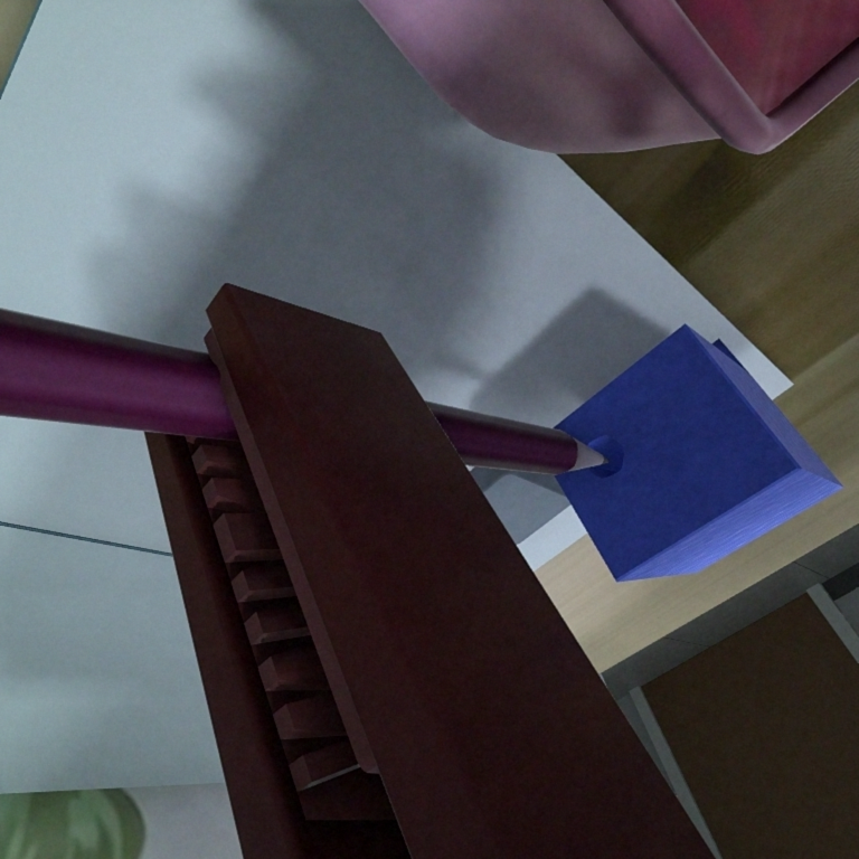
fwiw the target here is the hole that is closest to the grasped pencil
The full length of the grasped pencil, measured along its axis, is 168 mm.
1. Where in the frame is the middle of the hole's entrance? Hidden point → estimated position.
x=604, y=456
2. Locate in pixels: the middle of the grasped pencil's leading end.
x=607, y=460
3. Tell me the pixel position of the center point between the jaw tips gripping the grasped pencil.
x=269, y=374
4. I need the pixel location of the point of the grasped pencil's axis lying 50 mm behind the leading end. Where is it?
x=468, y=438
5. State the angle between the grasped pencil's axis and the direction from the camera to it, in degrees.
24.4°
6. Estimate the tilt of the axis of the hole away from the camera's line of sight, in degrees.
24.8°
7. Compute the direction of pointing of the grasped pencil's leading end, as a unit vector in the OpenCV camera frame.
[0.63, 0.11, 0.77]
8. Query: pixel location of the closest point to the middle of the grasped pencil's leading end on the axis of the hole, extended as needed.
x=598, y=455
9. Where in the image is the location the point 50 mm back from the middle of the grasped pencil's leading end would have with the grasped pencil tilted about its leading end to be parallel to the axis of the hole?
x=469, y=429
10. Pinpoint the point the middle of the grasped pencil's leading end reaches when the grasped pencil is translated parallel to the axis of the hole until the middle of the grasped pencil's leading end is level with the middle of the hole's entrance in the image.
x=612, y=461
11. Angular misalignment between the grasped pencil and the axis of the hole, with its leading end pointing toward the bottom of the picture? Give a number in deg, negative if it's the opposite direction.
-1.4
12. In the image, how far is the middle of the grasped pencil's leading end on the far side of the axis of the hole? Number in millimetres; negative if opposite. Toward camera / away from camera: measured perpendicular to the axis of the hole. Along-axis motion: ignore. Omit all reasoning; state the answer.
-2.2
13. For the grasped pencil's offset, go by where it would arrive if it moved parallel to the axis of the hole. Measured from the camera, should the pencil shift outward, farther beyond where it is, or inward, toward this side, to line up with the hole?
Outward
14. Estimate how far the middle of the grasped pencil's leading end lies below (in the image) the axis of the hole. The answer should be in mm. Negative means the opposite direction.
0.6
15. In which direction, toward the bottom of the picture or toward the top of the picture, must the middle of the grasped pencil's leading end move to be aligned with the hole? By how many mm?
up, 0.6 mm
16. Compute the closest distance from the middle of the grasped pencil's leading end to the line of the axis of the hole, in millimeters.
2.2 mm
